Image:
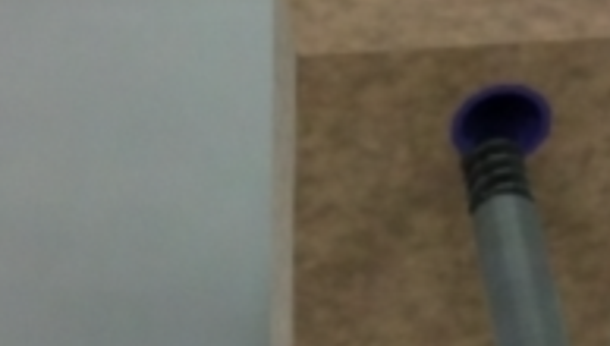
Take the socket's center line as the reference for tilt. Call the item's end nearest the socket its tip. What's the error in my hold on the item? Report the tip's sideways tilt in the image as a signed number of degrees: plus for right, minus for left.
3.5°
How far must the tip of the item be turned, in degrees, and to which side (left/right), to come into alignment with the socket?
3.5 degrees, left
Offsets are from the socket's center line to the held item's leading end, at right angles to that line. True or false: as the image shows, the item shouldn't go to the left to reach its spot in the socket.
True
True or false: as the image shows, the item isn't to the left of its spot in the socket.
False
